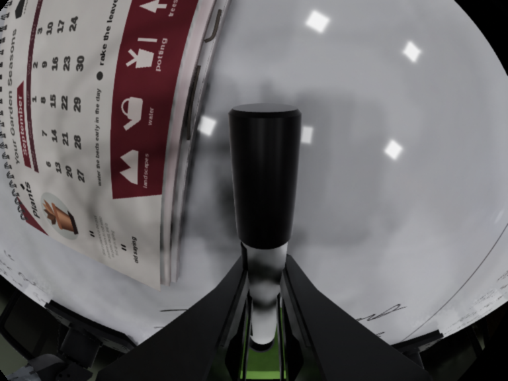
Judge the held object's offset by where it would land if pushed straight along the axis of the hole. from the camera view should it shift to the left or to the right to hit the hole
to the left
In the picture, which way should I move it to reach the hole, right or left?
left
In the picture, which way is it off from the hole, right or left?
right
